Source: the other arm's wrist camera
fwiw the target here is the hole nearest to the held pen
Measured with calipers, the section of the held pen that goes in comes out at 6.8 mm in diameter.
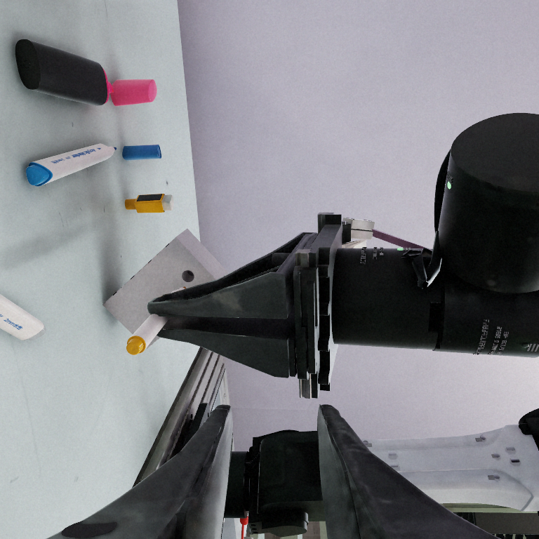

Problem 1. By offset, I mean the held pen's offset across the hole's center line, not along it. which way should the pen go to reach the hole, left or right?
left
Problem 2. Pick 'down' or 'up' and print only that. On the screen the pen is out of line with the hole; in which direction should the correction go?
up
